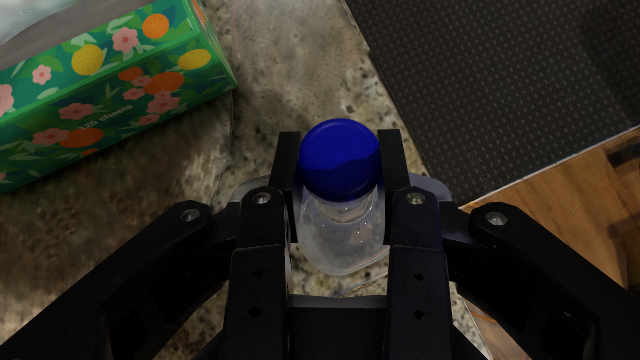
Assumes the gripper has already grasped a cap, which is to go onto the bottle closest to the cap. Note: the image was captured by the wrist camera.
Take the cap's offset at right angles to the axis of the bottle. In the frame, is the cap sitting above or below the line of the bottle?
Above
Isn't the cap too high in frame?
Yes
